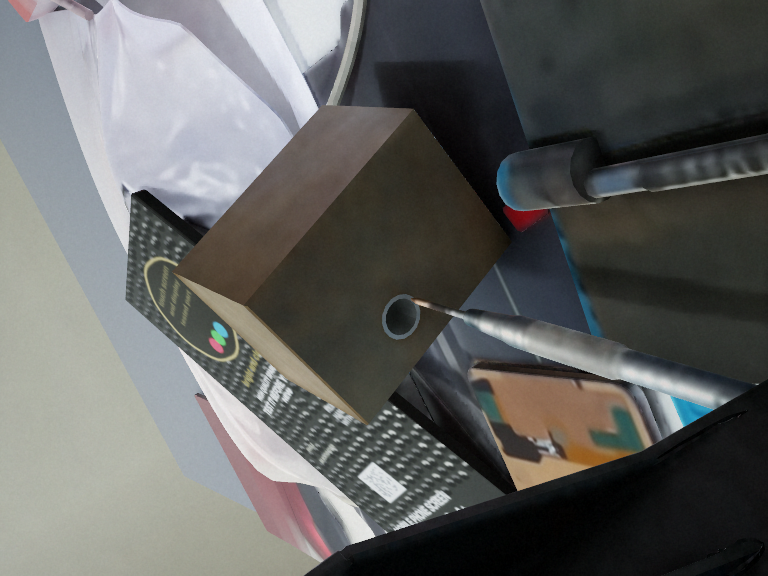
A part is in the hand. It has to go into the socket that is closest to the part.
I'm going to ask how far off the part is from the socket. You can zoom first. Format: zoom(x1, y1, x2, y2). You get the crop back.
zoom(370, 230, 490, 350)
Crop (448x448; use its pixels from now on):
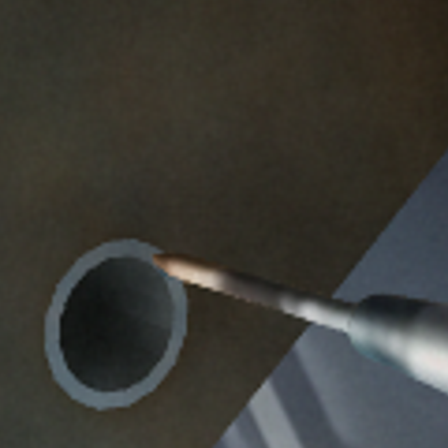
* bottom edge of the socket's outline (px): [93, 391]
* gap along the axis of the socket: 2 mm
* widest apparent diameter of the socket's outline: 140 px
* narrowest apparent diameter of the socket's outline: 111 px
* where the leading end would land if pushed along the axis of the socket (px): [137, 252]
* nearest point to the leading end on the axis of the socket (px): [134, 330]
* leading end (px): [154, 258]
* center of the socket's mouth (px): [117, 324]
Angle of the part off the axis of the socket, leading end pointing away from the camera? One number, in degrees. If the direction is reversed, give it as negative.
3
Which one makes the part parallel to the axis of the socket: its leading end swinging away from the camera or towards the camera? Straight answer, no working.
towards
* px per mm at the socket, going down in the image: 14.7
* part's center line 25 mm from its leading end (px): [375, 324]
